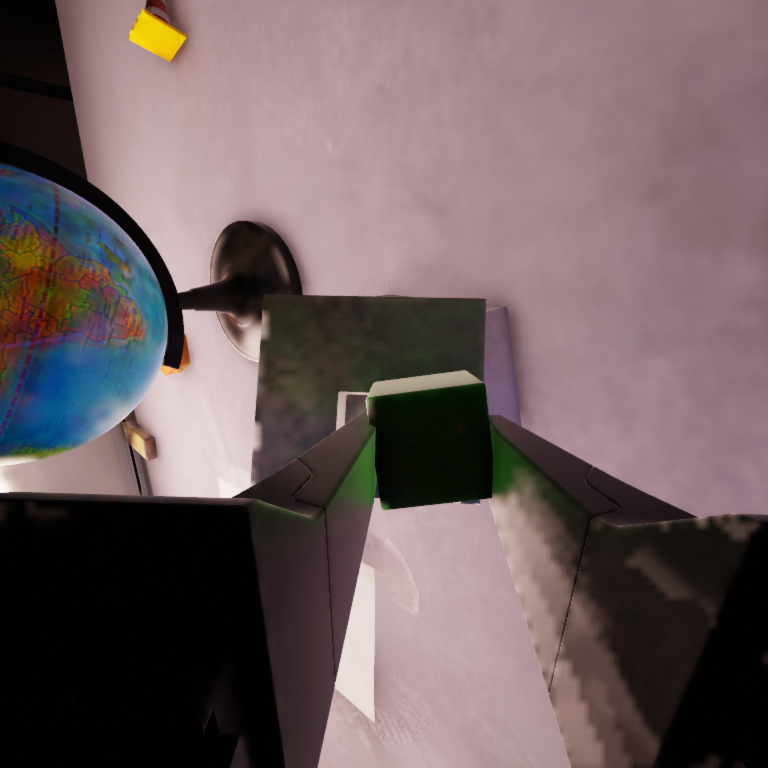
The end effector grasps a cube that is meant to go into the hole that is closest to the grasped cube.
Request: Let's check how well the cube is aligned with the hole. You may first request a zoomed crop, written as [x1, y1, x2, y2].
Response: [320, 270, 610, 560]
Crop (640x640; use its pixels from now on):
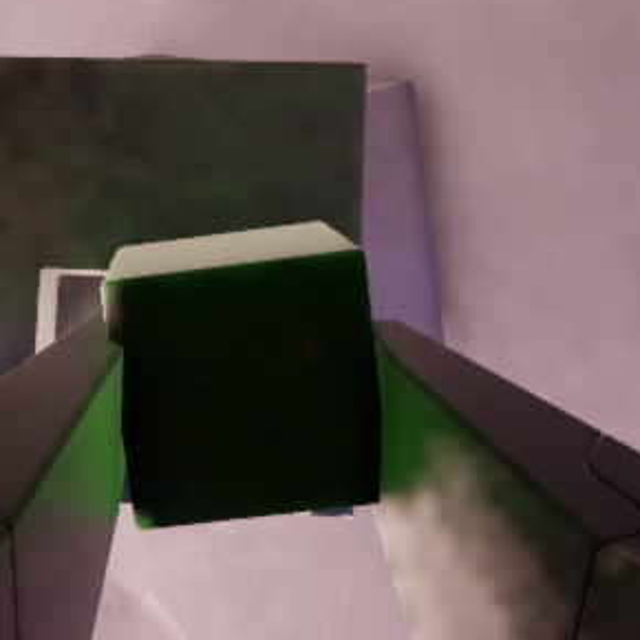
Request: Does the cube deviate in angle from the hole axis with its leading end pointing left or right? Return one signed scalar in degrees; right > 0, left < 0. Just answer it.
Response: -3
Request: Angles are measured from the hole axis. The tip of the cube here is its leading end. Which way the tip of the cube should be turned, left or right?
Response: It should be turned to the right.
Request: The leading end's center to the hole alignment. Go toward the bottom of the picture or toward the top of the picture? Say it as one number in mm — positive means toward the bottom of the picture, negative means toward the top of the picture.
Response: 3.6
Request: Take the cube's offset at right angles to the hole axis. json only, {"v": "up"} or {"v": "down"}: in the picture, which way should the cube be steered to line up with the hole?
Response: {"v": "down"}
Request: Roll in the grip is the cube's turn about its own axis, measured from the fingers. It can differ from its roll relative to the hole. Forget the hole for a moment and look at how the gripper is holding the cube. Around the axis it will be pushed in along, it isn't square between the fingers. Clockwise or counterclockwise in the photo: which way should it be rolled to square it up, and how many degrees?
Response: clockwise, 9 degrees
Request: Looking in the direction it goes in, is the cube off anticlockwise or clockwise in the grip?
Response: anticlockwise
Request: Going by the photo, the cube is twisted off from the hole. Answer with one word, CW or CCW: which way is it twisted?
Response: CCW
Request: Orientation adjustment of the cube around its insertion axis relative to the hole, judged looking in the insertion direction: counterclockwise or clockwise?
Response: clockwise
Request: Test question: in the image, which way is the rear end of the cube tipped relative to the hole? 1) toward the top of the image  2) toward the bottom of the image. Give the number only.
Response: 2
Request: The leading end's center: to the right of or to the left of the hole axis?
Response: Right
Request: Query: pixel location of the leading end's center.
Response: (232, 335)
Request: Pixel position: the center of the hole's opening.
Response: (119, 356)
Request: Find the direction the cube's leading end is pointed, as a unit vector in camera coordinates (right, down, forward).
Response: [0.04, -0.14, 0.99]
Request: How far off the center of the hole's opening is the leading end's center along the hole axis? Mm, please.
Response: Hard to tell from nearly end-on: probably 24 to 41 mm. A side view would help.
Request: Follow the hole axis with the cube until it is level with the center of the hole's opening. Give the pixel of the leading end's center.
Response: (231, 334)
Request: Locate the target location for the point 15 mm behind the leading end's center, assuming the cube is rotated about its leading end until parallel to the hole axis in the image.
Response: (232, 335)
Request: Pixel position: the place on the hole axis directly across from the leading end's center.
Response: (93, 362)
